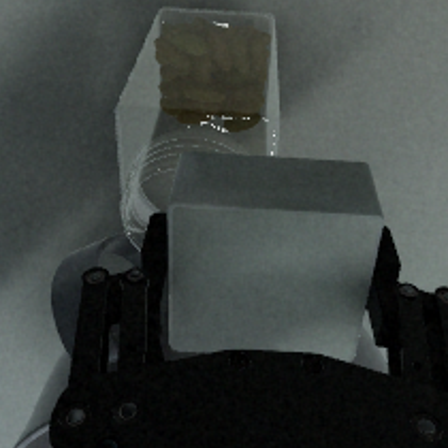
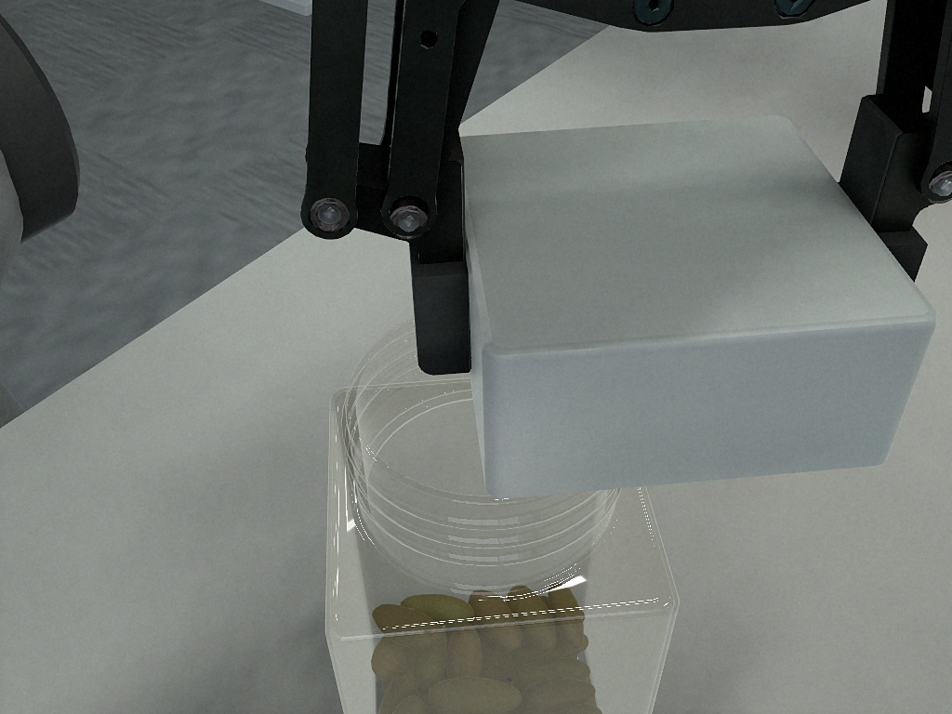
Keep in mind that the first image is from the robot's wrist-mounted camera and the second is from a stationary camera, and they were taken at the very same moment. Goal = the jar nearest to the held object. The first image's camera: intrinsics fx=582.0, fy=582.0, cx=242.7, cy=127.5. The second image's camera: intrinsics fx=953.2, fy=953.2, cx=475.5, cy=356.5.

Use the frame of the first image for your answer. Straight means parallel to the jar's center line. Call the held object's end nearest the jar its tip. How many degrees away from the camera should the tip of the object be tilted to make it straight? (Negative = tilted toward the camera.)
-3°
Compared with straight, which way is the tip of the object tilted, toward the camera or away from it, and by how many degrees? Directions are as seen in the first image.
Away from the camera, 3°
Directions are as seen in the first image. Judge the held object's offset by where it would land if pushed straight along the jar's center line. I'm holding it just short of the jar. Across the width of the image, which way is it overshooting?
To the right.
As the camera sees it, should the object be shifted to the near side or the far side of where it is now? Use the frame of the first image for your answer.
the far side
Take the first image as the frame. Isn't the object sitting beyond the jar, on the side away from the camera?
No
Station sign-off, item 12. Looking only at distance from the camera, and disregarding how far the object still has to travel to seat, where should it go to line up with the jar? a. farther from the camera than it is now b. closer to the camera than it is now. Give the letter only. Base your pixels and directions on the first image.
a
